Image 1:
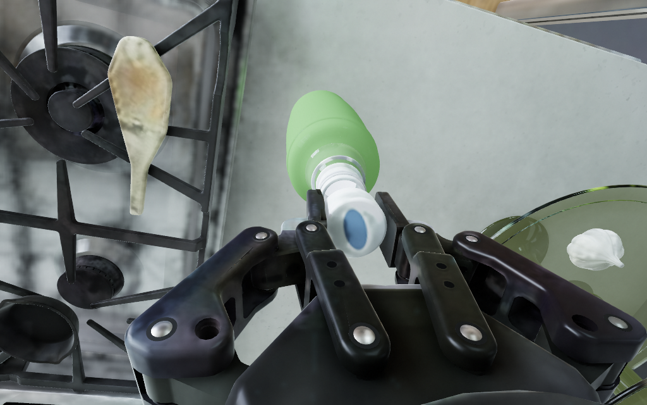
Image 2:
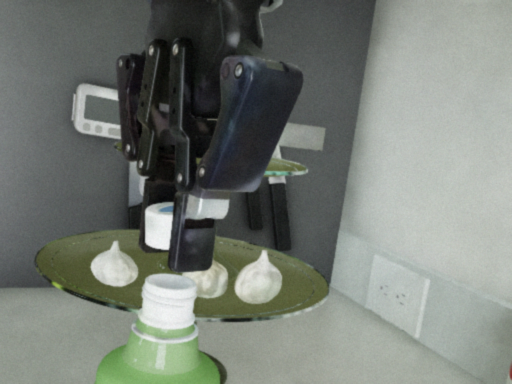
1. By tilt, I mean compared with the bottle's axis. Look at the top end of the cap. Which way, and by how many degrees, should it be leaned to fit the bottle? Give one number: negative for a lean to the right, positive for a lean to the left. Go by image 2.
-6.5°
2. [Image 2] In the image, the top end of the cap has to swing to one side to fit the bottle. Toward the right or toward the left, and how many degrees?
Toward the right, 6.5°
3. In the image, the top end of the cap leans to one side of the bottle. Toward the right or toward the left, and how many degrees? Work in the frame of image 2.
Toward the left, 6.5°
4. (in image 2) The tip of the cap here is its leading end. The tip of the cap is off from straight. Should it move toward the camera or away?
toward
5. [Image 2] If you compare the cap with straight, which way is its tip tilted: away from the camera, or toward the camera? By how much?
Away from the camera, 3.1 degrees
